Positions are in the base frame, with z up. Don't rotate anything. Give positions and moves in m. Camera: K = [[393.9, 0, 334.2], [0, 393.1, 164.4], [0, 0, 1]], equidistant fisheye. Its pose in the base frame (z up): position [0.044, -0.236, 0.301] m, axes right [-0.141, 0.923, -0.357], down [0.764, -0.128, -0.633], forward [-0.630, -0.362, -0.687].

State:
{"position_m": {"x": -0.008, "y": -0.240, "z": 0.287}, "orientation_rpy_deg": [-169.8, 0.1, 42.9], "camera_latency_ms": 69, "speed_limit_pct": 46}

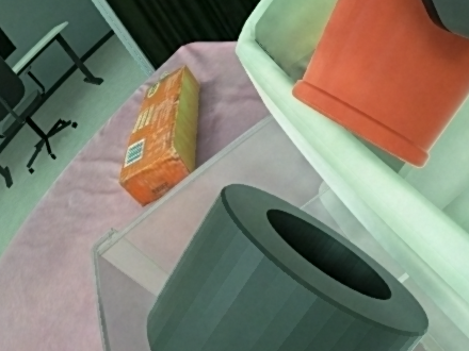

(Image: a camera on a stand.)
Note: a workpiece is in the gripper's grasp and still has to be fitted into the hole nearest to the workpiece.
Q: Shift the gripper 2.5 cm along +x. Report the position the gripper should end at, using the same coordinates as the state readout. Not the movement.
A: {"x": 0.017, "y": -0.240, "z": 0.287}
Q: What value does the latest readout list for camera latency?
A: 69 ms
